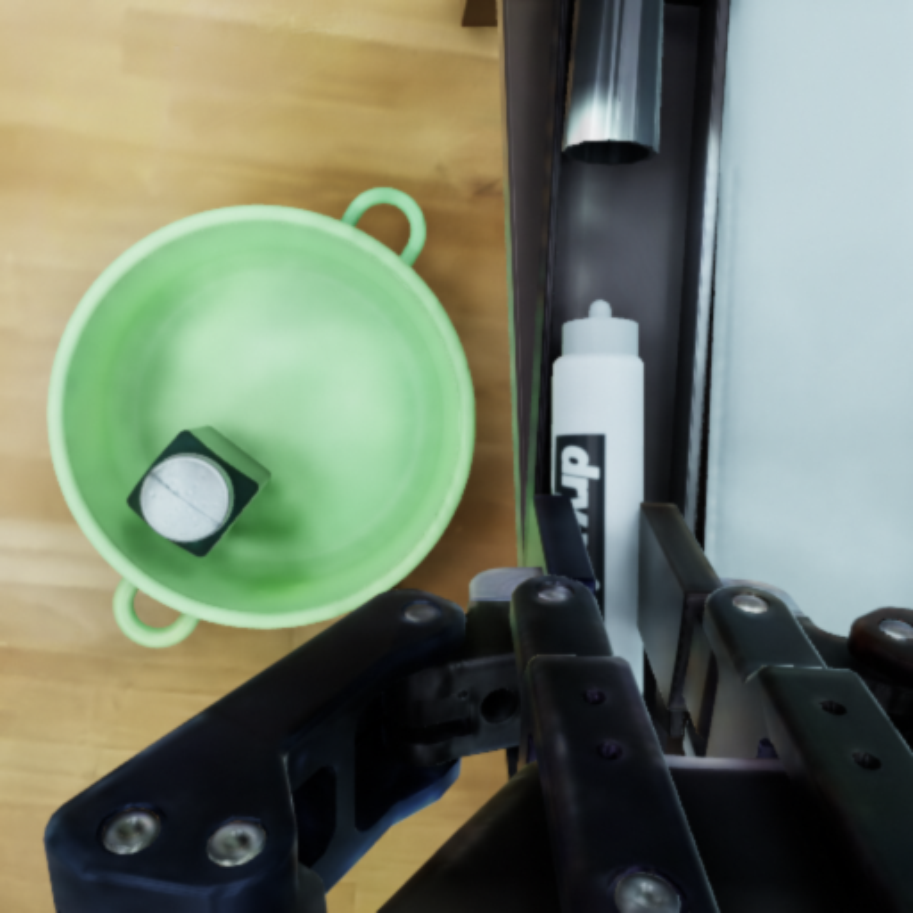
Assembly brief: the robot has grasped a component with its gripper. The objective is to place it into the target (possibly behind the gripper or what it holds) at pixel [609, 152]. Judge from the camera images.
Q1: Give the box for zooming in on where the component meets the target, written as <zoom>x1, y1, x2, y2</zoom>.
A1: <zoom>260, 50, 830, 620</zoom>
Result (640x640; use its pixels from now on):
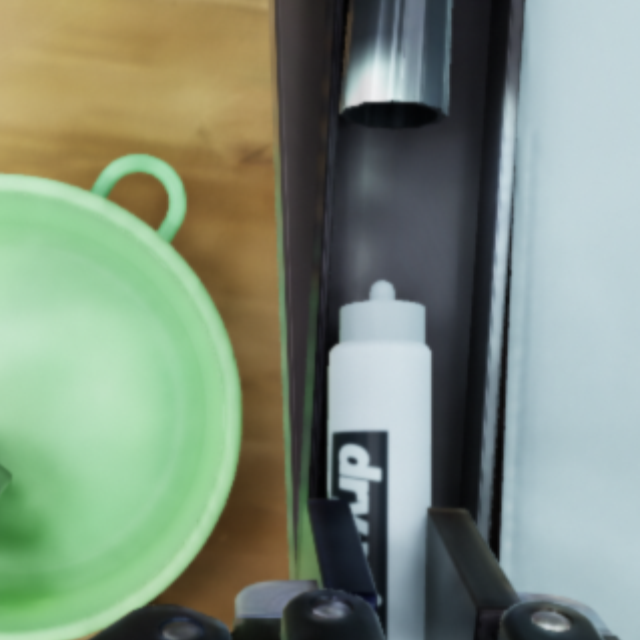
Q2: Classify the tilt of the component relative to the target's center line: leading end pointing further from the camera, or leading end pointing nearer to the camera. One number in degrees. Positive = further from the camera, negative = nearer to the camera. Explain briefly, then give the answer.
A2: If it were straight, the component would be seen about 84° from end-on
It's seen about 77° from end-on
Its tail end leans 84 - 77 = 7° nearer to the camera, so its leading end points further from the camera
So: 7
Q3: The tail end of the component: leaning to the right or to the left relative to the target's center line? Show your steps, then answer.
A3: Leading end at x=382, y=280
50 mm back along its center line: x=380, y=568
If it were straight, that would be at x=364, y=563
The difference has a component of 15.9 px to the right
At about 5.81 px/mm, that's 15.9 / 5.81 = 2.7 mm
Its tail end leans asin(2.7 / 50) = 3° that way, so its leading end points to the left
So: Right
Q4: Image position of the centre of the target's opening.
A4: x=392, y=115
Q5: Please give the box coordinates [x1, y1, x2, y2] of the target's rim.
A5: [347, 102, 438, 127]
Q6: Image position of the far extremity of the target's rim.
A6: x=392, y=127
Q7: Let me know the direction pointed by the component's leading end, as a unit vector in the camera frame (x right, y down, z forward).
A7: [0.02, -1.00, 0.05]
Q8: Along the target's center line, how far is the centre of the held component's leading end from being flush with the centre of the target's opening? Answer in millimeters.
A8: 29.0 mm
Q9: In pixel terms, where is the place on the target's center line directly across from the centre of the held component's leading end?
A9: x=382, y=282
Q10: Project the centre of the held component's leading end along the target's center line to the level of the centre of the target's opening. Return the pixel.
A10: x=393, y=110
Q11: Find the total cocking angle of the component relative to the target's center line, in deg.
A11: 8°
